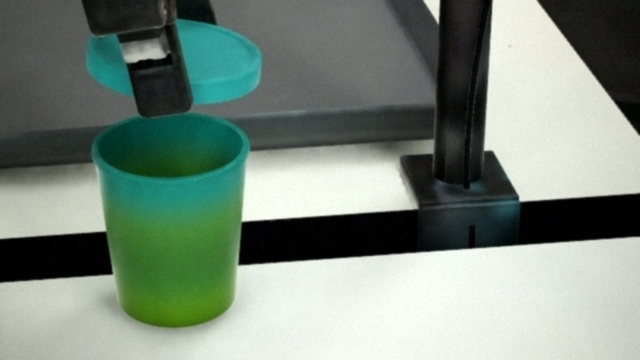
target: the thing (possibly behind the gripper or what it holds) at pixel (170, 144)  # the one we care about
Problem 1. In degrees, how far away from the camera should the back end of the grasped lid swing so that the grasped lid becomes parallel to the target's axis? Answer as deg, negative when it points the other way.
-2

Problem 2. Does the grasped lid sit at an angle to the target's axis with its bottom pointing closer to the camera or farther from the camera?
Closer

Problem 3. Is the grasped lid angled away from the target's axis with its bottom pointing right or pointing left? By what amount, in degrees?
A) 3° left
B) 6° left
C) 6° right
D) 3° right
B

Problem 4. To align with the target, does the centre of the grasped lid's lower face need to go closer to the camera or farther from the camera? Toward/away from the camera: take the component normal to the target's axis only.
Closer

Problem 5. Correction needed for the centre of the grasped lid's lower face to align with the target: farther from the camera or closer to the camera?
Closer

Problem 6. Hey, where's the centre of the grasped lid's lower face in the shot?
(173, 70)

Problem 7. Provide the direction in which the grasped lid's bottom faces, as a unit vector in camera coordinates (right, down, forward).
[-0.11, 0.90, 0.42]

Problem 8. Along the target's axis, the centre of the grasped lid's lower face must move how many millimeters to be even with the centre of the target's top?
32.2 mm

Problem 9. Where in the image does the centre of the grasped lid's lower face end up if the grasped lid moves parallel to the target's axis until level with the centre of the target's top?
(175, 139)
